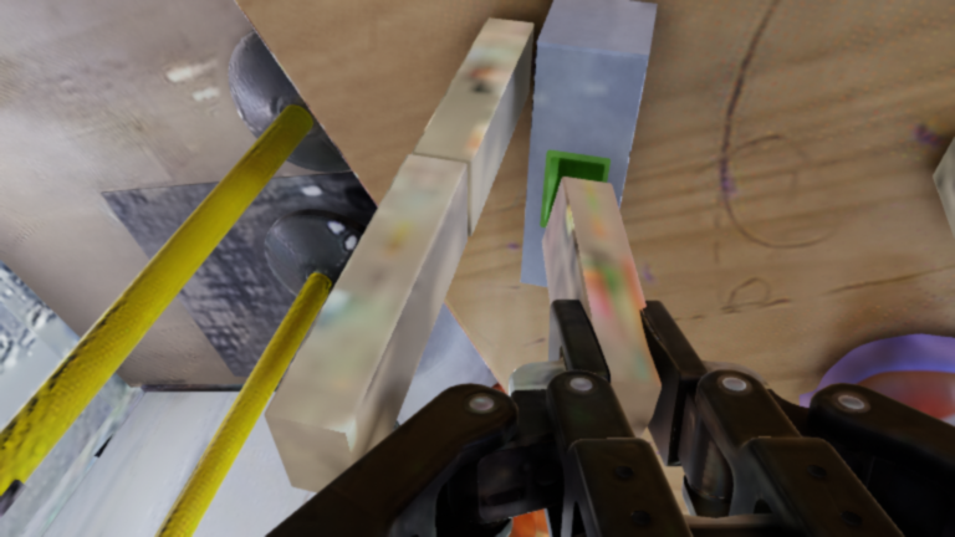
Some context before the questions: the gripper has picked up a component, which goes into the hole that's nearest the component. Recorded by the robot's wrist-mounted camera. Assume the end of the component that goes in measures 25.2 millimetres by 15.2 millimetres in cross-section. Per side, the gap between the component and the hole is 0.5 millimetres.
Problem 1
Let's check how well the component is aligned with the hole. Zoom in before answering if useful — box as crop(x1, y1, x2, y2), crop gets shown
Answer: crop(430, 60, 710, 340)
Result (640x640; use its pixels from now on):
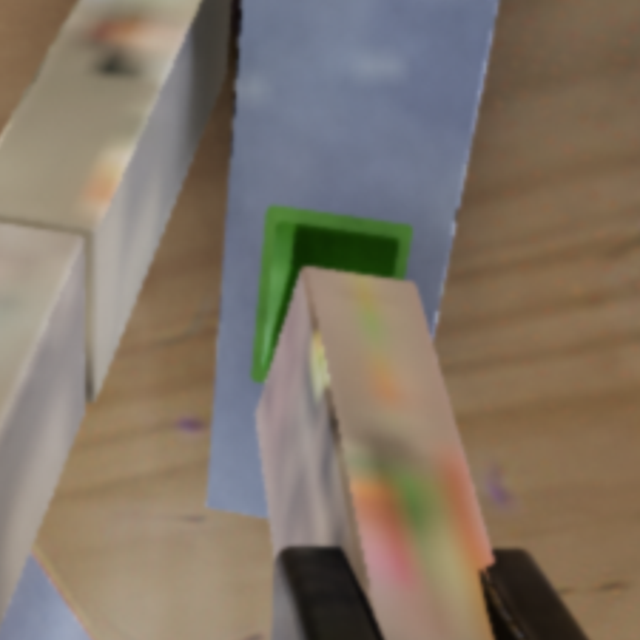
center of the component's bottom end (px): (332, 349)
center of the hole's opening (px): (327, 307)
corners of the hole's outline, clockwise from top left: (276, 220), (399, 238), (375, 389), (261, 370)
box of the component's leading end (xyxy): [253, 262, 416, 429]
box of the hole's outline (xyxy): [261, 220, 399, 389]
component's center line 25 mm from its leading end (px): (355, 476)
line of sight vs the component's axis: 38°
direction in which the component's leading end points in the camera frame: [0.00, -0.66, 0.75]
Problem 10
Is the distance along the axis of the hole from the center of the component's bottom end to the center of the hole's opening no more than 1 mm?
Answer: no
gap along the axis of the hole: 11.3 mm
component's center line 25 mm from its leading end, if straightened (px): (301, 480)
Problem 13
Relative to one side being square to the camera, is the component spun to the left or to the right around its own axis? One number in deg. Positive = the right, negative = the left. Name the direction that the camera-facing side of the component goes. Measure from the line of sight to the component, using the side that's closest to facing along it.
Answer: 24
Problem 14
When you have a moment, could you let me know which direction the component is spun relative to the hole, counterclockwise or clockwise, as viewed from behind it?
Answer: Clockwise
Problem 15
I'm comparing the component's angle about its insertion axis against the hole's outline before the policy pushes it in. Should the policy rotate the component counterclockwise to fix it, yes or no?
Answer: Yes.
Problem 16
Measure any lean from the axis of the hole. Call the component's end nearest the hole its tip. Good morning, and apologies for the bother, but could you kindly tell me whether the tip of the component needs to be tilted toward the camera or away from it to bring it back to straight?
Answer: Toward
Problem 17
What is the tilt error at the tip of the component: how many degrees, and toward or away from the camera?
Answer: 5° away from the camera
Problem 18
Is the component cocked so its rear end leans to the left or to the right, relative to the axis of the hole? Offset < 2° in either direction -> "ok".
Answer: right
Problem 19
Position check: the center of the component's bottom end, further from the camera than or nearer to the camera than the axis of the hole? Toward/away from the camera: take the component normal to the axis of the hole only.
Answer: nearer
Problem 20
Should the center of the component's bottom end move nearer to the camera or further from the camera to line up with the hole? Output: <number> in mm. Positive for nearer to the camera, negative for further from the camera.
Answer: -2.4
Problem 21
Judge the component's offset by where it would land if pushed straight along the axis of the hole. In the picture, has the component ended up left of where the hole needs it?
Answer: No
